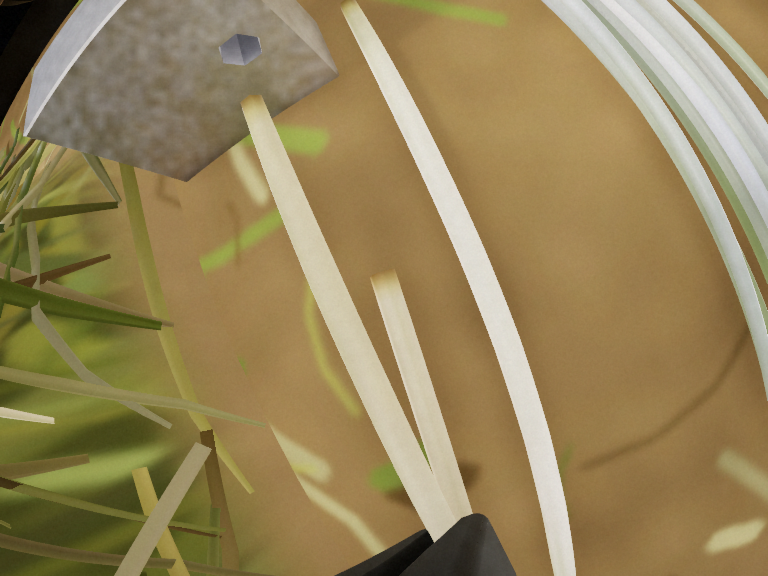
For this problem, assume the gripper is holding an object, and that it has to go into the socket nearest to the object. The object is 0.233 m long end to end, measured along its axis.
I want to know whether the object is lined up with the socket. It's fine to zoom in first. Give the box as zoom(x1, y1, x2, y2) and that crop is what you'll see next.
zoom(160, 0, 430, 270)
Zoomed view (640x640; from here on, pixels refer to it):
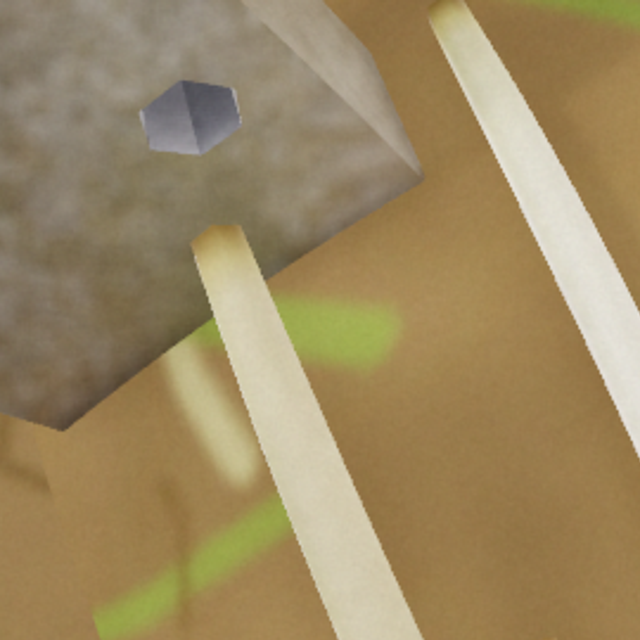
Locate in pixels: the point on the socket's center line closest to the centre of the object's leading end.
(217, 221)
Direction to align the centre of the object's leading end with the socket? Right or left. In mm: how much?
0.4 mm right
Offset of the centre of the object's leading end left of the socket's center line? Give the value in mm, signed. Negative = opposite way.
0.4
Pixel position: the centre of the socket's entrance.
(191, 119)
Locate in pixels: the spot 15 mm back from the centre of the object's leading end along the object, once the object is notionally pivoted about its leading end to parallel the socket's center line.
(264, 415)
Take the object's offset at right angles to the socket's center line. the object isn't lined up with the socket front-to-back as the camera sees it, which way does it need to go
forward, toward the camera
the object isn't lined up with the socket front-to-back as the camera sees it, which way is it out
back, away from the camera
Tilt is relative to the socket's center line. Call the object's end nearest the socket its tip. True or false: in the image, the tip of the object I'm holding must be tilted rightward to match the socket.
True
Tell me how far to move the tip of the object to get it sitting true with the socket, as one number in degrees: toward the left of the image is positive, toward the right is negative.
-6°
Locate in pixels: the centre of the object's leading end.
(216, 242)
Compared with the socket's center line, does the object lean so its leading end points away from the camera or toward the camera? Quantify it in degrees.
1° toward
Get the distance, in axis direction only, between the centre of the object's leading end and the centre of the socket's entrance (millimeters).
11.3
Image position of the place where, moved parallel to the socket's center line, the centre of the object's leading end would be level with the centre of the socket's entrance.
(190, 139)
